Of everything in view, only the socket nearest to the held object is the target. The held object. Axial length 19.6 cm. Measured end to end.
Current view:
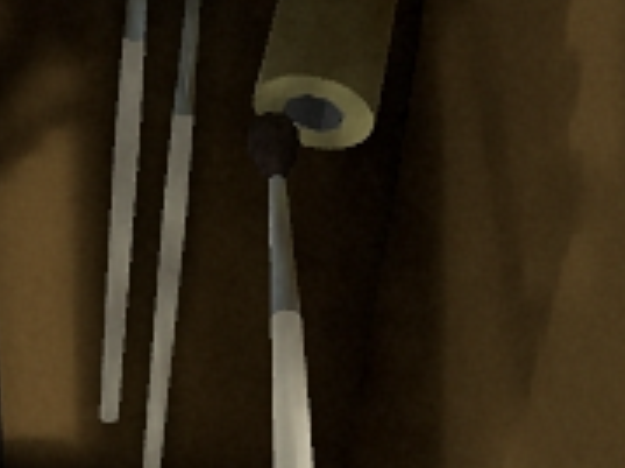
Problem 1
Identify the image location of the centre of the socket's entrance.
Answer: [313, 113]
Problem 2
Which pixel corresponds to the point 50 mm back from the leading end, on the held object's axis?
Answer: [284, 287]
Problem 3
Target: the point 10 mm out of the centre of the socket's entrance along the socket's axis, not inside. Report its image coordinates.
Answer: [306, 145]
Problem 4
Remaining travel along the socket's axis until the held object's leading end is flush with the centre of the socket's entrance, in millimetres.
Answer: 3.7 mm
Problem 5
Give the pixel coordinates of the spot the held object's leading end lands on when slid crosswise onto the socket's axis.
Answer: [311, 125]
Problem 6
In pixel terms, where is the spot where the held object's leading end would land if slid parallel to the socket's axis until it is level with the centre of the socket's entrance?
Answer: [274, 108]
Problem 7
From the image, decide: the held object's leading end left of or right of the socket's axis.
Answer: left
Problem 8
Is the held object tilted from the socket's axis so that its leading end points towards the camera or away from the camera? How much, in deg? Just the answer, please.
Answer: away, 10 degrees
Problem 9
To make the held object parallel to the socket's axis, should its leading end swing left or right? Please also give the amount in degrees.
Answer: right, 12 degrees
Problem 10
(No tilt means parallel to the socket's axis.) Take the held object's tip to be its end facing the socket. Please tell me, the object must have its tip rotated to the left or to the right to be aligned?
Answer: To the right.
